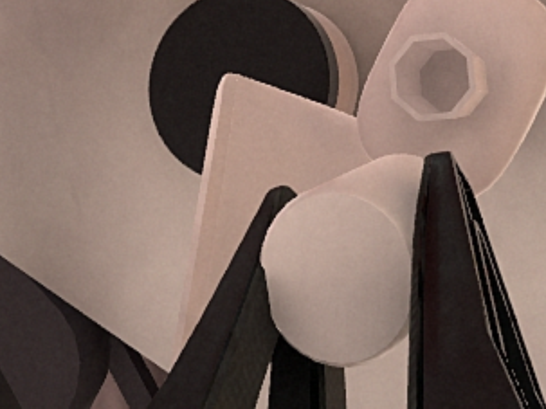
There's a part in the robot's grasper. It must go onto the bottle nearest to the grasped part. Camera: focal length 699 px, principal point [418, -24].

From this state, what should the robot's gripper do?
Swing the part's back end 4 degrees right and 2 degrees up in the image, pivoting on its leading end. Shift the part 0.25 cm right and 2.85 cm up in the image. Then push it straight on.
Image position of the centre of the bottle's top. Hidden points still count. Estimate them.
[431, 76]
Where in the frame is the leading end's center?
[402, 223]
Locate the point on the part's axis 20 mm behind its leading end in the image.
[370, 248]
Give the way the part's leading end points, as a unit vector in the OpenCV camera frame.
[0.24, 0.13, 0.96]
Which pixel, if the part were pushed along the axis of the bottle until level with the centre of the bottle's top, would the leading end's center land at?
[420, 207]
